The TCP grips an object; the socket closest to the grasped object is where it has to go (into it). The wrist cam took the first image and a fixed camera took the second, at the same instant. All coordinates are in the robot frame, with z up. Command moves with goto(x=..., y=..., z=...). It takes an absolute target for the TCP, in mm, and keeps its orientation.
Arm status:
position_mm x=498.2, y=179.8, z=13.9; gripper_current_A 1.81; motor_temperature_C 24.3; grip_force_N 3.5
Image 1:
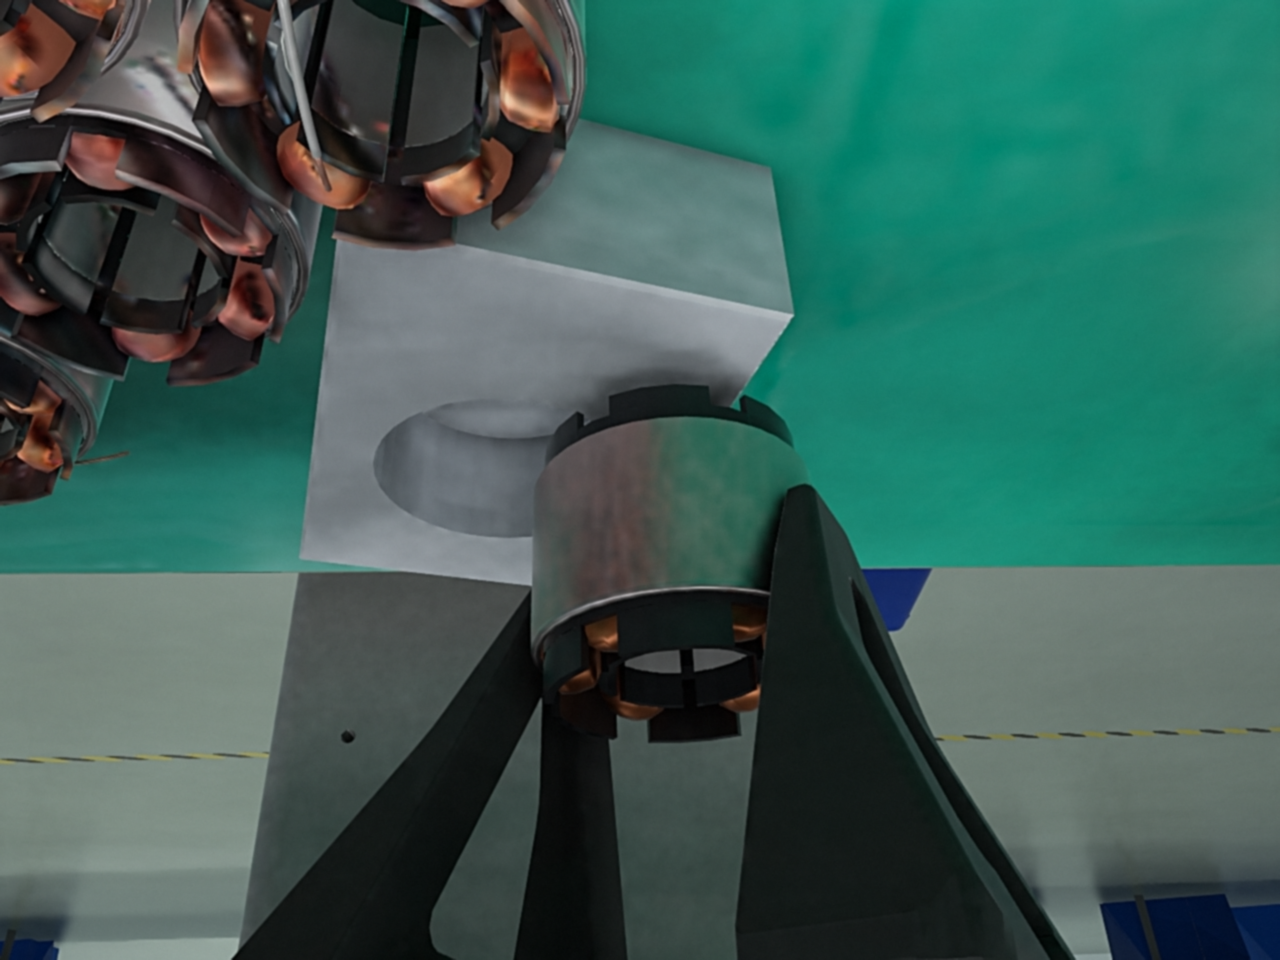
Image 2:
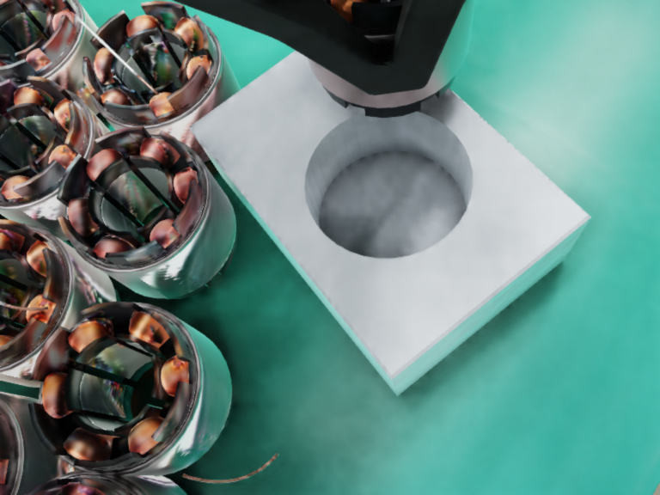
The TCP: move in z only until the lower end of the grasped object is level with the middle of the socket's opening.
goto(x=498.2, y=179.8, z=4.6)
